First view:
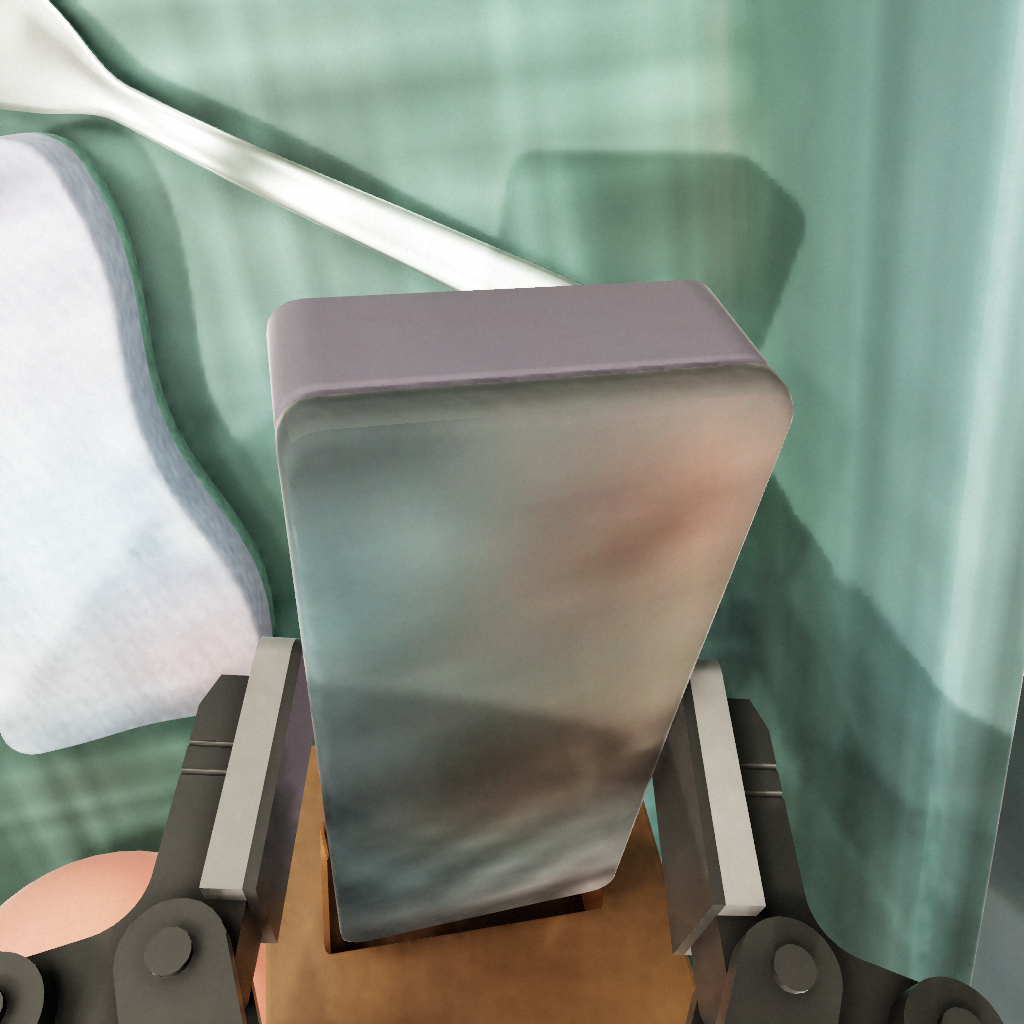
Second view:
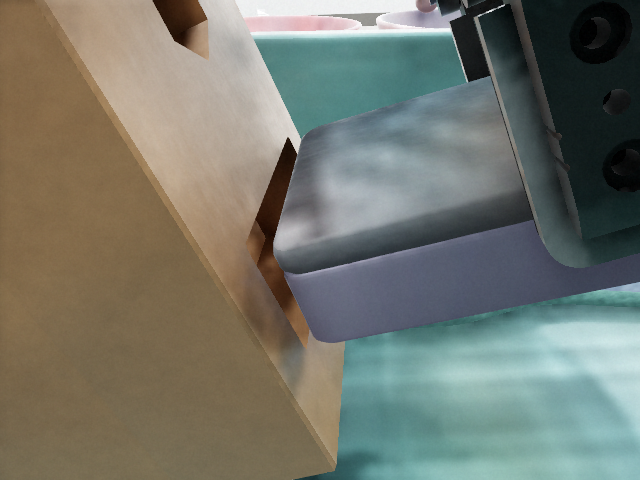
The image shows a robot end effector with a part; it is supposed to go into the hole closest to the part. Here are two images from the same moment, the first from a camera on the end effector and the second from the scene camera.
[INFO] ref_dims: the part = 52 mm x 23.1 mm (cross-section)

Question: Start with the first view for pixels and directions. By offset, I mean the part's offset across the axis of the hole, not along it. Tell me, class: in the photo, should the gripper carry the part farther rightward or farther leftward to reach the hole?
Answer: It should carry it farther leftward.

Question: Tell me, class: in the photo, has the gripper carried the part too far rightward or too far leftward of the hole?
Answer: It has carried it too far rightward.

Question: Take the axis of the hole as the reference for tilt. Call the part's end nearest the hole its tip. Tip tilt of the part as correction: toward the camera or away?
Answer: As correction, the tip should be tilted 5° away from the camera.

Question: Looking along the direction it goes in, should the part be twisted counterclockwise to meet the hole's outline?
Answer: No.

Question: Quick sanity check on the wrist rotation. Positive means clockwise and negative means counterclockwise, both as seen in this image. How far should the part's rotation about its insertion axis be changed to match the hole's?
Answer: 3°
